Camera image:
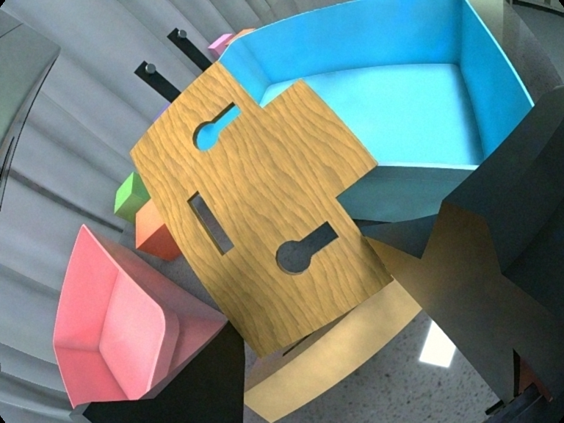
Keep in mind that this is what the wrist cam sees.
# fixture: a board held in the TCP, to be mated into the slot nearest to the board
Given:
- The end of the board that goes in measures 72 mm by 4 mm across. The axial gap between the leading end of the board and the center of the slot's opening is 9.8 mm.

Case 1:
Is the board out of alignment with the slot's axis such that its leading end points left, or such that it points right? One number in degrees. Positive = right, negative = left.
-8

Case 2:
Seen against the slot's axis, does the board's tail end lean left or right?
right

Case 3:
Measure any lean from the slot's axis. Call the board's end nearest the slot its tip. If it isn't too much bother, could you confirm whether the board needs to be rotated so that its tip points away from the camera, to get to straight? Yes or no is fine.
No

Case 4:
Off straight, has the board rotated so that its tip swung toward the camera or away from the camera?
Away from the camera

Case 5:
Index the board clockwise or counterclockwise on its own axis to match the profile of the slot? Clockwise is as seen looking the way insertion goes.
counterclockwise

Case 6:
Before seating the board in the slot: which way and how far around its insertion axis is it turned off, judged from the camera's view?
clockwise 7°

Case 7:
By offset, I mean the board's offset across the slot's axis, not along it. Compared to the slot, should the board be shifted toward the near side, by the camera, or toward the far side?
Toward the far side, 32 mm.

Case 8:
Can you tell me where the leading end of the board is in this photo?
(322, 325)

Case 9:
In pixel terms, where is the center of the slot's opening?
(327, 319)

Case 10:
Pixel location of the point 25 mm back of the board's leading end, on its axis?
(288, 280)

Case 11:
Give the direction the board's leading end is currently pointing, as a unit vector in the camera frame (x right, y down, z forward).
[0.59, 0.80, -0.13]

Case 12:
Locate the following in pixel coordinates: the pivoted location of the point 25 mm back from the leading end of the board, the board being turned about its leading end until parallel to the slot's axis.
(282, 286)

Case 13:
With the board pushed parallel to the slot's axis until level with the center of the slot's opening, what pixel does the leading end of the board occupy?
(337, 338)

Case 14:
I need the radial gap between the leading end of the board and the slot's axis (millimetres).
32
